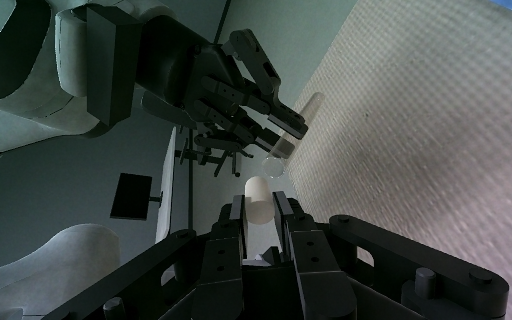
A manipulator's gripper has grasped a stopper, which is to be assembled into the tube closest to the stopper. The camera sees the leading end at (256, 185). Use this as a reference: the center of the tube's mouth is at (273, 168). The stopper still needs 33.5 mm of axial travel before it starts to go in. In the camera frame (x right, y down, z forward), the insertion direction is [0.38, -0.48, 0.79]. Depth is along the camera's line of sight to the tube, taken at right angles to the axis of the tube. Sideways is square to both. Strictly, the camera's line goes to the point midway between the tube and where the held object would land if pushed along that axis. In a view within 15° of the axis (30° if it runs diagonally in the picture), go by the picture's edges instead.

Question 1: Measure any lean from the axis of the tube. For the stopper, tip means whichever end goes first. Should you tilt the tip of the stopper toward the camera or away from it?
toward

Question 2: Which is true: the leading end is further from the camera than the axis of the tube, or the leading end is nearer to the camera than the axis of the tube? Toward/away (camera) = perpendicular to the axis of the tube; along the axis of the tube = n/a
nearer

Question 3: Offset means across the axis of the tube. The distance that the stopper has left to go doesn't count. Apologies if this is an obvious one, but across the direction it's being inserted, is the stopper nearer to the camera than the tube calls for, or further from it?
nearer

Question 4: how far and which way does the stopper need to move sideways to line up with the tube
3 mm right

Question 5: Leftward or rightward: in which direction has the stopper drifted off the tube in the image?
Leftward

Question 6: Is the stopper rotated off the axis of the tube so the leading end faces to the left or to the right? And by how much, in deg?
21° left

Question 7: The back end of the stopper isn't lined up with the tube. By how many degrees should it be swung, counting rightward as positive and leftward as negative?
-21°

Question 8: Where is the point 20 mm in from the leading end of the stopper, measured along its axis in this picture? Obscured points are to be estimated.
(258, 203)

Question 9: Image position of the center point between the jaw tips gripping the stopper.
(260, 212)

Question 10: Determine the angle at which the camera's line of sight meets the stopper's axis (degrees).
34

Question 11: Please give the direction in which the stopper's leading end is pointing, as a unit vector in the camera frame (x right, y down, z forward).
[-0.06, -0.47, 0.88]

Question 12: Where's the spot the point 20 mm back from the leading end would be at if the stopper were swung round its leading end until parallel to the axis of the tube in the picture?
(245, 202)

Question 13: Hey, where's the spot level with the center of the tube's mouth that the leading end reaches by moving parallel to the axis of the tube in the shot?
(272, 162)
